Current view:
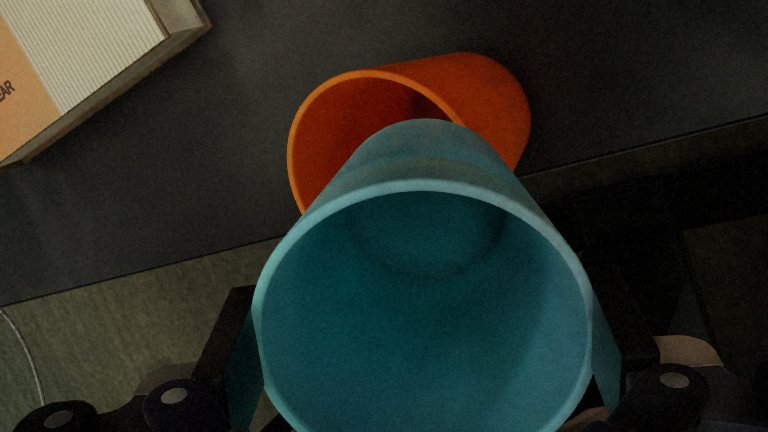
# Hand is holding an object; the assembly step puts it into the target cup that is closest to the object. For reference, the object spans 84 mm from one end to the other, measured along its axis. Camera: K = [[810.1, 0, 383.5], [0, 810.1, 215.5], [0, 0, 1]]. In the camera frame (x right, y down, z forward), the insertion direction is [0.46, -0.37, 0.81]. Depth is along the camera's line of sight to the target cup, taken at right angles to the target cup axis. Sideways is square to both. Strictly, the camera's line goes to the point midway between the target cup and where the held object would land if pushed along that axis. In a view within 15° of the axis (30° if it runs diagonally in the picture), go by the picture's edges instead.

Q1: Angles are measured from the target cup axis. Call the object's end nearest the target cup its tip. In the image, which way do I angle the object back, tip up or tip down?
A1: Tip down
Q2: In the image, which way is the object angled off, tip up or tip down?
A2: Tip up
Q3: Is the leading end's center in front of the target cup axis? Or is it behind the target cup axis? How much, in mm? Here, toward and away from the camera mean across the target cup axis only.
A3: 20.3 mm in front
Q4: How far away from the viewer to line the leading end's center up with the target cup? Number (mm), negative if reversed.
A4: 20.3
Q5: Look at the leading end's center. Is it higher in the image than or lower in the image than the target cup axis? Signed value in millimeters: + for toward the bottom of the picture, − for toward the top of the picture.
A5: 14.3
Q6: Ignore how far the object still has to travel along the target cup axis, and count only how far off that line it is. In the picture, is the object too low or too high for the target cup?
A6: It's too low in the picture.
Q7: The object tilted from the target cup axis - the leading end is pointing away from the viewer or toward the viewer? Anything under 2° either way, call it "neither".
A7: away
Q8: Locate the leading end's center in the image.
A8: (425, 200)
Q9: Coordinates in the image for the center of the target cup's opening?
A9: (380, 181)
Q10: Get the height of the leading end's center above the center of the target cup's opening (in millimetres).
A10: 16.2
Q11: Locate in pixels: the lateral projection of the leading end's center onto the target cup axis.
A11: (358, 198)
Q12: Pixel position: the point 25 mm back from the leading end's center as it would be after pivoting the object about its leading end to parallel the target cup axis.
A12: (389, 231)
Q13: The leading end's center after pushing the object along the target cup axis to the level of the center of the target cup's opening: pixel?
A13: (445, 183)
